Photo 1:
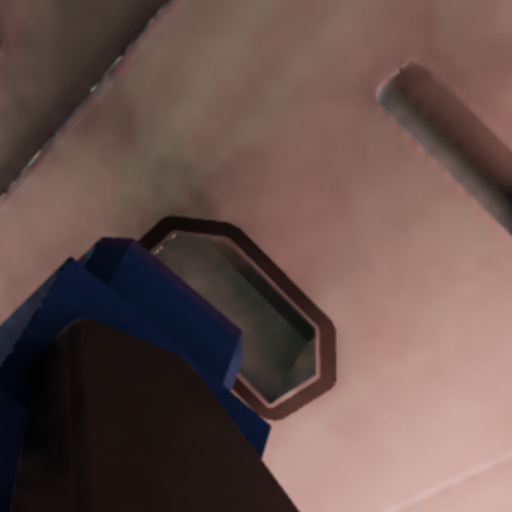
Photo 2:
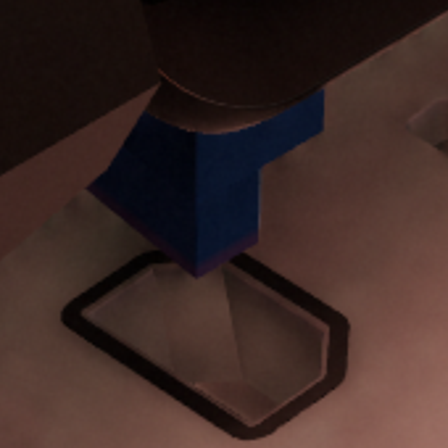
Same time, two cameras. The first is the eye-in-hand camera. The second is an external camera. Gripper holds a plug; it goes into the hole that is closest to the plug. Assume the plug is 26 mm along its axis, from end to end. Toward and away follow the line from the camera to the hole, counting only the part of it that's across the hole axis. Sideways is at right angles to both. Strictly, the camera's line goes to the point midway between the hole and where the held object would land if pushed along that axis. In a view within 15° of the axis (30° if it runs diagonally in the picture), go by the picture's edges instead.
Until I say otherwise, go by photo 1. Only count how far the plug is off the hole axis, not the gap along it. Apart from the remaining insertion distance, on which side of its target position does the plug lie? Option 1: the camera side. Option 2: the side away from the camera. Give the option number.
1
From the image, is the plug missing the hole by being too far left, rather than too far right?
Yes
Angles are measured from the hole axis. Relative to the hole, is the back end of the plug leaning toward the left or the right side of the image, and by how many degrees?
Toward the right side, 9 degrees
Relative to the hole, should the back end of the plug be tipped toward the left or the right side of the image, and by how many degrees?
Toward the left side, 9 degrees
